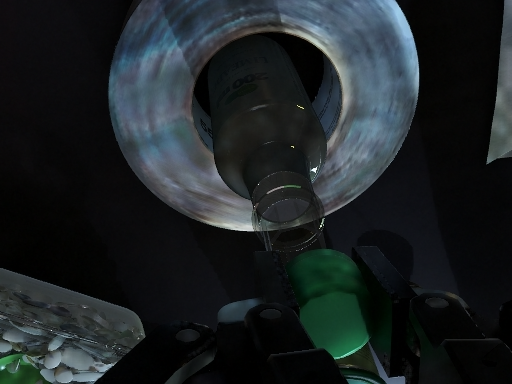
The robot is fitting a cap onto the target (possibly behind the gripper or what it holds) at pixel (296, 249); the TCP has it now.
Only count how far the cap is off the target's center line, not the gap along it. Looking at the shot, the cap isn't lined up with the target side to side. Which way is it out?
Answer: Right

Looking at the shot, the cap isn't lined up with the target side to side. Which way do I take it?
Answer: Left

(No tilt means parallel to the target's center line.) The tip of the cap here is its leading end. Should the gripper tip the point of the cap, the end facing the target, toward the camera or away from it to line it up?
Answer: Toward the camera

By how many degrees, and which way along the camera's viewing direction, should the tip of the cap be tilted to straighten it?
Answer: 5° toward the camera

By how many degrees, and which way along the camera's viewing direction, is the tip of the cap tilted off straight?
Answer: 5° away from the camera

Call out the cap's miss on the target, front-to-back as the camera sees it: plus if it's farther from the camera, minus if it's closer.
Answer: -2 mm

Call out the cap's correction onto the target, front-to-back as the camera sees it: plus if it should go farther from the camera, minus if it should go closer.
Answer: +2 mm

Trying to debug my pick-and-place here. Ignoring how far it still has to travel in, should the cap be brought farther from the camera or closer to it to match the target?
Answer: Farther

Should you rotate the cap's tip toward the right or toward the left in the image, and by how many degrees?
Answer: Toward the right, 2°
